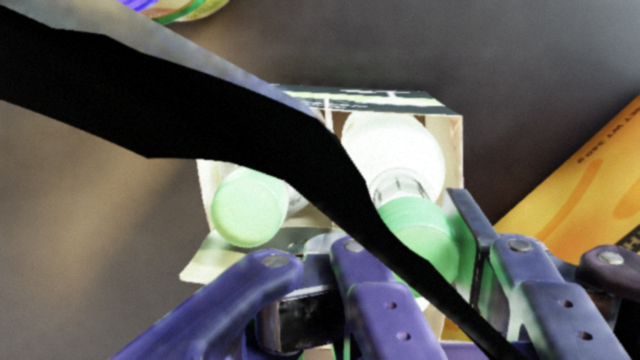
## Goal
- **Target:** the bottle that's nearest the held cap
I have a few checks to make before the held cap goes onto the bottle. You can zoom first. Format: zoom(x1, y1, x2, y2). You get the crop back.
zoom(340, 160, 490, 310)
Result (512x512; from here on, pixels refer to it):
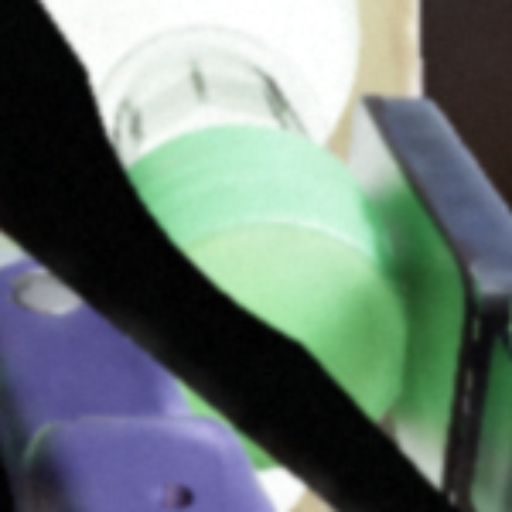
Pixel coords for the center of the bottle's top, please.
[220, 195]
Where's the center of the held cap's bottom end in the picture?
[230, 246]
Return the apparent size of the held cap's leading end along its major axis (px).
290 px
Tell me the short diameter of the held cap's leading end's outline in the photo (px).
247 px
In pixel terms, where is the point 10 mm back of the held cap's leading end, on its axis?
[248, 303]
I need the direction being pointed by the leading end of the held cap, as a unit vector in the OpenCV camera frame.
[0.00, -0.40, 0.92]
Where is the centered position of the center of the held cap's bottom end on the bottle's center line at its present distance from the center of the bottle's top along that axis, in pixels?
[235, 247]
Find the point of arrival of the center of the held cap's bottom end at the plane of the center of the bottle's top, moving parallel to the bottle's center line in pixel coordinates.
[215, 195]
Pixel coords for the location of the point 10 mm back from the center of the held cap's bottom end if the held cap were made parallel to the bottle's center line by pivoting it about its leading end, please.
[242, 285]
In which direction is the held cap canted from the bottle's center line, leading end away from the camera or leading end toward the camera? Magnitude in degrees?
toward, 10 deg
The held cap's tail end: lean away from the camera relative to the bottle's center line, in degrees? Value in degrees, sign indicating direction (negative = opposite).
10
